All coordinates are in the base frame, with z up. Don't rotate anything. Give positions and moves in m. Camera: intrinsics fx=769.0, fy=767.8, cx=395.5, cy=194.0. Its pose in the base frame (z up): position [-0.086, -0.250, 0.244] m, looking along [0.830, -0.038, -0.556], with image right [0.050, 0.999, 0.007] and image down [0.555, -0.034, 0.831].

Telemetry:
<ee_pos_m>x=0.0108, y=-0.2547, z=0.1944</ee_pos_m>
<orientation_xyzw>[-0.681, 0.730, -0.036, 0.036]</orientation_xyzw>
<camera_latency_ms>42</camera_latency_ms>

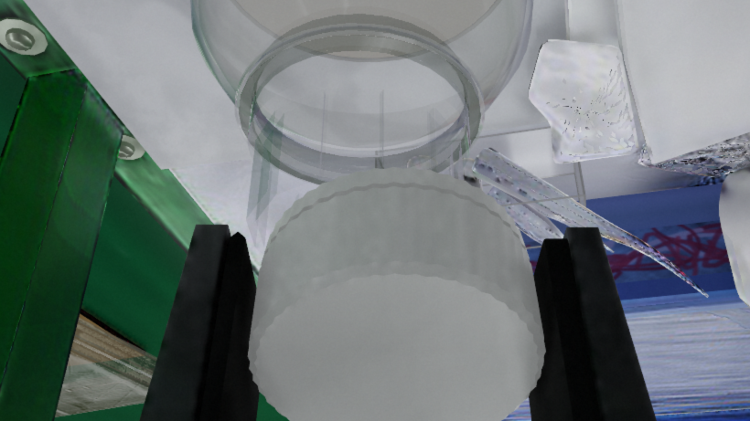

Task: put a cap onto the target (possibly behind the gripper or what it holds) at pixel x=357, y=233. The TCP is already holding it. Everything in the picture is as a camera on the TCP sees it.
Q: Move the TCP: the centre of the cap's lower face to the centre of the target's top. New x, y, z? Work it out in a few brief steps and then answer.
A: Now at x=0.0108, y=-0.2547, z=0.1944
Move by x=-0.0005, y=-0.0057, z=-0.0060
x: 0.0108 - 0.0005 = 0.0103
y: -0.2547 - 0.0057 = -0.2604
z: 0.1944 - 0.0060 = 0.1884
Answer: x=0.0103, y=-0.2604, z=0.1884
